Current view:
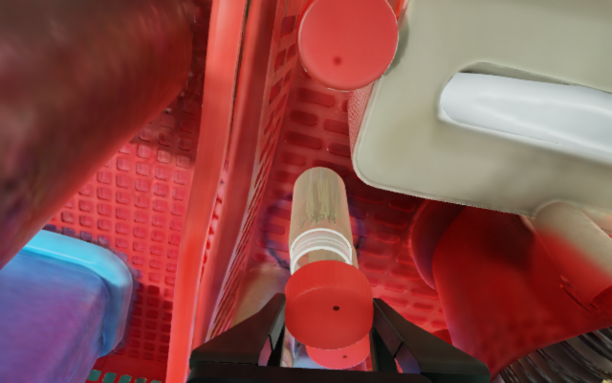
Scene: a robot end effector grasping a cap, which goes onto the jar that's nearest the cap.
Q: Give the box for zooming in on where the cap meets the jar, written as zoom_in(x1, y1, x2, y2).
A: zoom_in(230, 170, 420, 360)
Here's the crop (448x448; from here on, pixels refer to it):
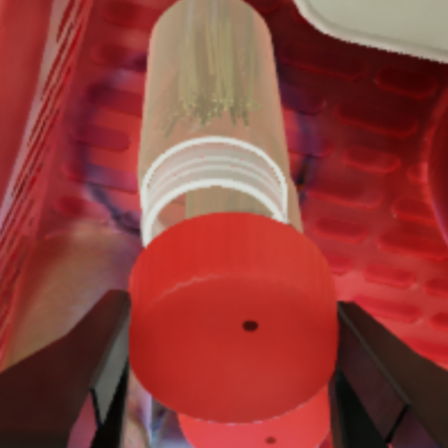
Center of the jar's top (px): (215, 239)
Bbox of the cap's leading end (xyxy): [128, 211, 334, 366]
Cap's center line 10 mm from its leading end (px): (231, 328)
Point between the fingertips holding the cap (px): (230, 322)
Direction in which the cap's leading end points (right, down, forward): [0.03, -0.48, 0.88]
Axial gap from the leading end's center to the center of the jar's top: 27.5 mm
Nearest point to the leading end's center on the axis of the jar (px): (217, 324)
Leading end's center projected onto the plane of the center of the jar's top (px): (227, 209)

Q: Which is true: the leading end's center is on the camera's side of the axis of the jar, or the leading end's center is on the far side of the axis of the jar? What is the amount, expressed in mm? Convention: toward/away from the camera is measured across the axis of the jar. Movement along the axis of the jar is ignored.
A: 8.8 mm to the camera's side

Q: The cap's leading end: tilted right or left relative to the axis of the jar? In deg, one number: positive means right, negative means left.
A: 0.8

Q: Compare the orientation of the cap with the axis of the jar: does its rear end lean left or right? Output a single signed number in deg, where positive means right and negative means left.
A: -0.8
